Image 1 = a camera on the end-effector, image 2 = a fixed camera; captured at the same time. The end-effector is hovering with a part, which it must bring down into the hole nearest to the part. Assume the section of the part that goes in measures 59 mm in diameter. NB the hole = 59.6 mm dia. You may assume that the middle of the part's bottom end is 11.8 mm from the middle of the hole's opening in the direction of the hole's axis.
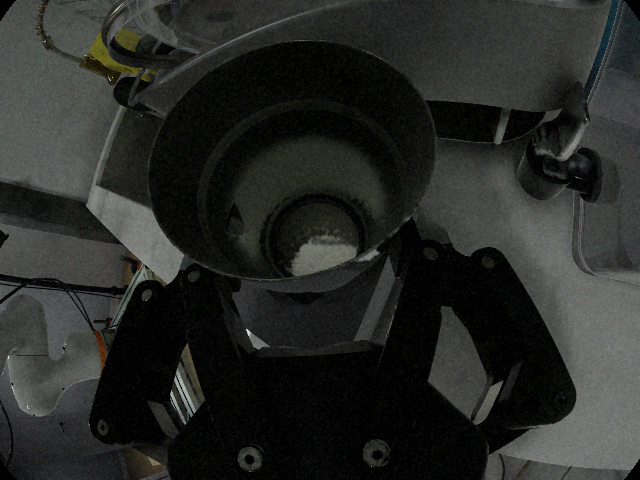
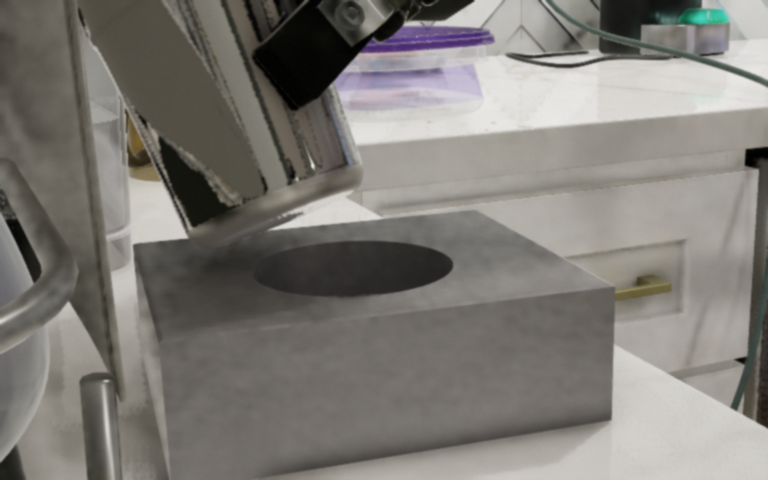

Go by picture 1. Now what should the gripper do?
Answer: Swing the part's rear end 12° down in the image and 22° farther from the camera, pivoting on its leading end. Shift the part 13.1 mm down in the image and 21.2 mm farther from the camera. Then slide it straight in.
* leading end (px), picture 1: [317, 241]
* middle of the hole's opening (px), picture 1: [294, 258]
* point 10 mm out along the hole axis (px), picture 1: [284, 257]
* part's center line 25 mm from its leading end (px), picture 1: [312, 226]
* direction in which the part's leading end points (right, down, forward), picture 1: [0.08, 0.27, 0.96]
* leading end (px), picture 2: [283, 219]
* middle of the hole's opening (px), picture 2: [352, 266]
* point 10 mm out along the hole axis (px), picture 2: [351, 233]
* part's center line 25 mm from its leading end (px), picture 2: [252, 143]
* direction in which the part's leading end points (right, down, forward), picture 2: [0.37, 0.93, -0.01]
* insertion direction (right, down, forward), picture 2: [0.03, 0.97, 0.25]
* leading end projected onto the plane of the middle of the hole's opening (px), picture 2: [285, 256]
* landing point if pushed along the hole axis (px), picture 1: [327, 243]

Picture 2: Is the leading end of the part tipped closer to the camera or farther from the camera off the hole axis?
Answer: closer

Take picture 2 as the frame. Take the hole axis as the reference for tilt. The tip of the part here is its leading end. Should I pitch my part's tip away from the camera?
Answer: Yes.
